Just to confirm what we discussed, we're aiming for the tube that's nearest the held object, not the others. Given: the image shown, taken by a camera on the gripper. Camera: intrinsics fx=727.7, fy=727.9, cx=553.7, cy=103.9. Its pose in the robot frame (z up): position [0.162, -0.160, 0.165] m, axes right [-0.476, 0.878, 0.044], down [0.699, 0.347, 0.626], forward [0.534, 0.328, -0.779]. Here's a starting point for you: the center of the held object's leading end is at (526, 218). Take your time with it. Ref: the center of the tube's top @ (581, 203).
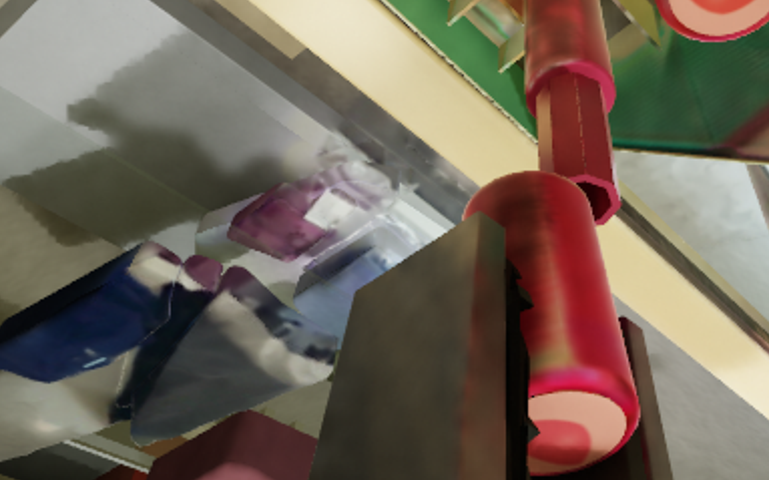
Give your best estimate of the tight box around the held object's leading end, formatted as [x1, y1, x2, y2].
[461, 168, 590, 263]

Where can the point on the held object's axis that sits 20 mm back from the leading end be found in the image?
(544, 346)

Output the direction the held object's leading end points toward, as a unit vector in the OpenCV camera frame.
[-0.13, -0.57, 0.81]

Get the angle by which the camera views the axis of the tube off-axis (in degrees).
47

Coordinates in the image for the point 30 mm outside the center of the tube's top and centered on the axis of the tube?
(598, 377)

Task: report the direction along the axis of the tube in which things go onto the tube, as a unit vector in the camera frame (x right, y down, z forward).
[-0.04, -0.63, 0.78]

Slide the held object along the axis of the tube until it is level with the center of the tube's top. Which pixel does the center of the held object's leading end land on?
(525, 143)

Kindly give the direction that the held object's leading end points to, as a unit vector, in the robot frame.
[0.10, -0.04, -0.99]

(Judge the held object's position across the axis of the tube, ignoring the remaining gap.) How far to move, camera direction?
13.4 mm away from the camera.

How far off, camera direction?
13.4 mm too close to the camera.

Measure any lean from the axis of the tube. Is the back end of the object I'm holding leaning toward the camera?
Yes.

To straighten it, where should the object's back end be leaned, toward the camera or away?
It should be leaned away from the camera.

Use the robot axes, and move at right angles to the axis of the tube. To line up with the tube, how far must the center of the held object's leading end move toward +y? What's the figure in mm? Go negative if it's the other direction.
13.7

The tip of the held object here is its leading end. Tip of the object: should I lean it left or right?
Right.

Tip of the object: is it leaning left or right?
Left.

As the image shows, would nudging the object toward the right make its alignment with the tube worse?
No
